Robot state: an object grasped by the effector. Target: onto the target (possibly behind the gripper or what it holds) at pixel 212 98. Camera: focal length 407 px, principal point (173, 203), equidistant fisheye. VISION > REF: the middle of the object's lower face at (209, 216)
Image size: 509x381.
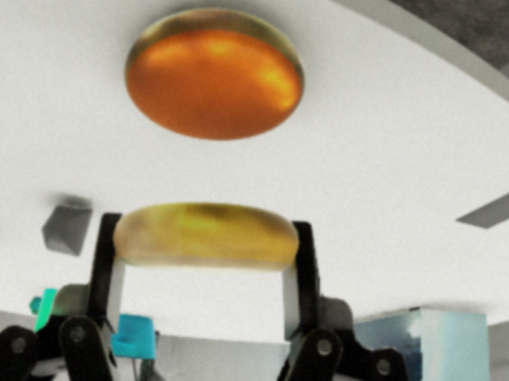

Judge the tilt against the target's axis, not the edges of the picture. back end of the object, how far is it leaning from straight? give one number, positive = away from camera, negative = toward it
+12°
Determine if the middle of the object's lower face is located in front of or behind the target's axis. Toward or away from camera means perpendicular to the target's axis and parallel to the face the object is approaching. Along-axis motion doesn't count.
Behind
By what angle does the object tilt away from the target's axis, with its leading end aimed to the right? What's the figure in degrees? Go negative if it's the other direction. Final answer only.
0
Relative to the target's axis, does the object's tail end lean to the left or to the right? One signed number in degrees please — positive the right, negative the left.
0
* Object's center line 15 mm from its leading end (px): (207, 259)
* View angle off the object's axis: 79 degrees
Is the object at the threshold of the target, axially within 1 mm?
No
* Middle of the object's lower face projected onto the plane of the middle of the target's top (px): (212, 126)
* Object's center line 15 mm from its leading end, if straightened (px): (207, 257)
